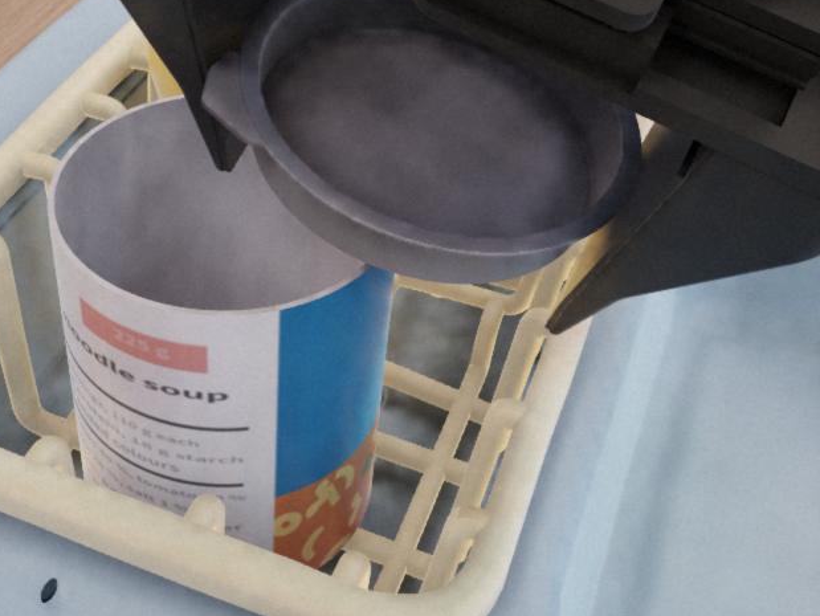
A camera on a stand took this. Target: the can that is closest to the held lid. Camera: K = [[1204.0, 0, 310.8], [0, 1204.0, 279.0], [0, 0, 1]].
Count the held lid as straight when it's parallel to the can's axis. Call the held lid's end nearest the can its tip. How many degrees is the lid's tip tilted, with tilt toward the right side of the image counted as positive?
-9°
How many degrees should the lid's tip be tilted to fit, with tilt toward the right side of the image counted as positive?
9°
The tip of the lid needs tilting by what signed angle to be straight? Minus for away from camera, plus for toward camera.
+7°
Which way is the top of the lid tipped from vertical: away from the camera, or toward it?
toward
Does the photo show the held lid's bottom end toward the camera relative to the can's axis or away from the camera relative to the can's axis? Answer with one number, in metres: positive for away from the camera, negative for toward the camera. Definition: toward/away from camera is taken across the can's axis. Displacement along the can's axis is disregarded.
-0.0020
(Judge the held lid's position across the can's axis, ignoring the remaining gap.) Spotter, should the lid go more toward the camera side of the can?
No
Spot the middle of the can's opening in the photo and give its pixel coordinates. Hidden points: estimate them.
(226, 192)
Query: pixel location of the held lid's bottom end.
(424, 146)
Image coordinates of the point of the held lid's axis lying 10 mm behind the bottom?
(440, 102)
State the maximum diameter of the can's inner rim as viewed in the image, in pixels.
343
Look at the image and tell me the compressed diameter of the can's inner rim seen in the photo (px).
216
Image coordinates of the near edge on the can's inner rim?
(208, 312)
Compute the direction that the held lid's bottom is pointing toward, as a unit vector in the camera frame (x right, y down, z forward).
[-0.20, 0.63, 0.75]
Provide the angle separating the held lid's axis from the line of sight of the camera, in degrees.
49
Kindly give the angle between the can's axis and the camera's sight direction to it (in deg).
51
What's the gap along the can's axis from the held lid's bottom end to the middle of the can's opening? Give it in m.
0.0142 m
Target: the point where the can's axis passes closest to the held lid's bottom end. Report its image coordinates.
(226, 126)
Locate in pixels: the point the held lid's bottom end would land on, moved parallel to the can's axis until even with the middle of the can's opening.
(415, 211)
